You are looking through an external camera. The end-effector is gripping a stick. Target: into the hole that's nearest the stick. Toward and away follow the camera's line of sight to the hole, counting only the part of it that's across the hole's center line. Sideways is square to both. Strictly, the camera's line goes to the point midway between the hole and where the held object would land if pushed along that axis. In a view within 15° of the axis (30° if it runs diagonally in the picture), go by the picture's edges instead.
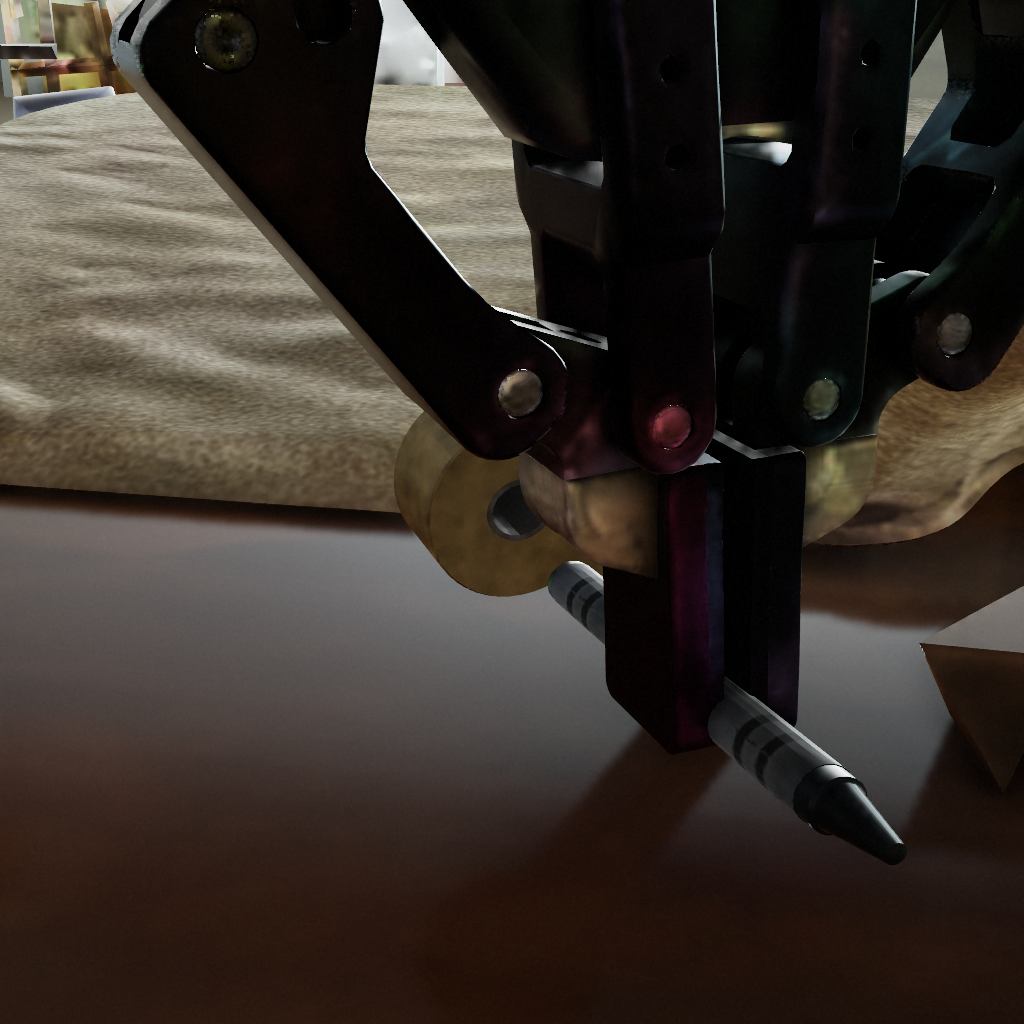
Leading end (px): [569, 581]
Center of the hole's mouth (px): [520, 510]
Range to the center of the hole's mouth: 27.0 cm
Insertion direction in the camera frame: [-0.36, -0.39, 0.85]
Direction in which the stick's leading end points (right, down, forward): [-0.34, -0.28, 0.90]
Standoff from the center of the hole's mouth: 26.5 mm
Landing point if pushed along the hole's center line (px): [508, 515]
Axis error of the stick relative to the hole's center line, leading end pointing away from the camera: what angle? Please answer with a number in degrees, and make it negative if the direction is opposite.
+6.1
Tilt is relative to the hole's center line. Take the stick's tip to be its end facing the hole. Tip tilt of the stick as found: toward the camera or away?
As found, the tip is tilted 6.1° away from the camera.
